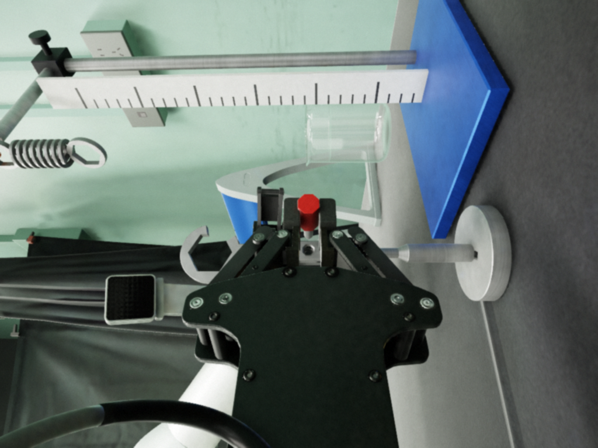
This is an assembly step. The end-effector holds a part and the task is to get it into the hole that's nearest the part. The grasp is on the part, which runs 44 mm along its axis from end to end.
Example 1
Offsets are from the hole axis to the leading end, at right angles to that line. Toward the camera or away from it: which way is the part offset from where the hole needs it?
Away

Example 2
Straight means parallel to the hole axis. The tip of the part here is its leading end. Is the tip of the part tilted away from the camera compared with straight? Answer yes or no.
no

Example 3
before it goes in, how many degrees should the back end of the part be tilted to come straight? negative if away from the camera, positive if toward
+2°
